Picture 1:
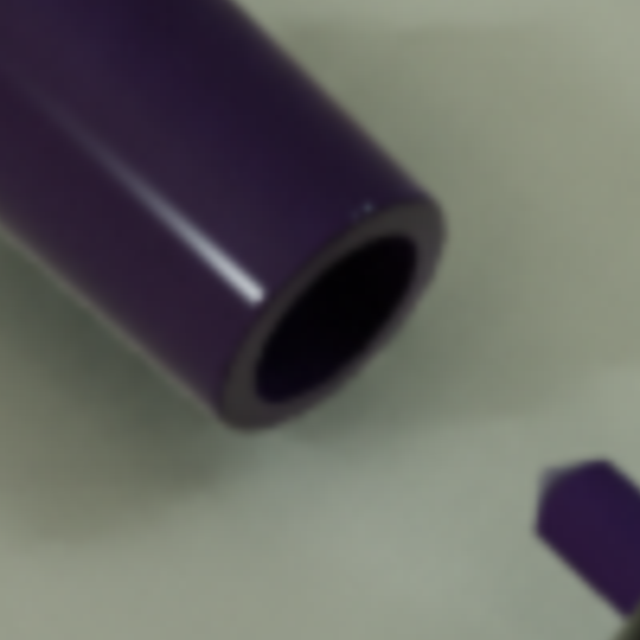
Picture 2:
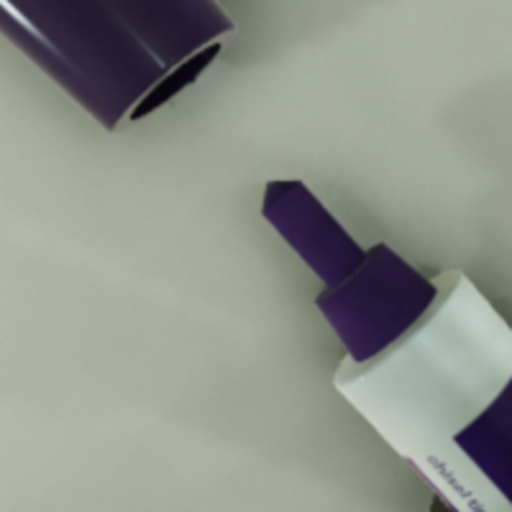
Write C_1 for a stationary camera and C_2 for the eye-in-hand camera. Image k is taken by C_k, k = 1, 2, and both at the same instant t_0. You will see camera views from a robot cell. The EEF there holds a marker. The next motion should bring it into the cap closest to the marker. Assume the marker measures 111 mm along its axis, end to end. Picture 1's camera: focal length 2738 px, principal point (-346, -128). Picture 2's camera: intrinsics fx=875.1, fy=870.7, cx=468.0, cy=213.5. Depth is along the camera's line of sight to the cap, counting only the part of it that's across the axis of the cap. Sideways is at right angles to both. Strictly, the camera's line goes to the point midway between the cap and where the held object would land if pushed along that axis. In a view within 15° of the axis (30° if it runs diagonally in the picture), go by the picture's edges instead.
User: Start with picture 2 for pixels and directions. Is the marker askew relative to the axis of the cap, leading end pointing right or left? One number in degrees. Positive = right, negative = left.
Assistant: 1

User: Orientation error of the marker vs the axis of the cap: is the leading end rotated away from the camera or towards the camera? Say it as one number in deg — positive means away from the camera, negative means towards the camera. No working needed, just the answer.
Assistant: 0

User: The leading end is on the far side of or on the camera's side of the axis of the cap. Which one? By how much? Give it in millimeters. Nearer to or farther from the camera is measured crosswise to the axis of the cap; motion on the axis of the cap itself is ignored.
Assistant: 2 mm to the camera's side
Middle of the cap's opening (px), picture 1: (336, 319)
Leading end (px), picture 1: (541, 469)
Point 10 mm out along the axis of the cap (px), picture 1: (481, 454)
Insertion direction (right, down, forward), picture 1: [-0.56, -0.56, 0.61]
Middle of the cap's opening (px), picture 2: (176, 81)
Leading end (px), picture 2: (266, 181)
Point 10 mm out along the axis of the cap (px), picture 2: (248, 159)
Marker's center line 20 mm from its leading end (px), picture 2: (401, 331)
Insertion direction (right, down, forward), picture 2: [-0.65, -0.74, -0.17]
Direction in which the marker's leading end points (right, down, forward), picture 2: [-0.64, -0.75, -0.16]
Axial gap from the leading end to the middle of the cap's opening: 13 mm
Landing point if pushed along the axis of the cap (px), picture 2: (172, 81)
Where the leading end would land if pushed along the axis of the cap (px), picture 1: (351, 294)

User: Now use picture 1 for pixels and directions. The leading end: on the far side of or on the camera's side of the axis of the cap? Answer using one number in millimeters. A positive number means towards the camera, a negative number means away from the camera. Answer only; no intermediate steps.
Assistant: 1

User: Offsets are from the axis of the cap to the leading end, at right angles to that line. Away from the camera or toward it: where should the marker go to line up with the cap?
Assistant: Away from it
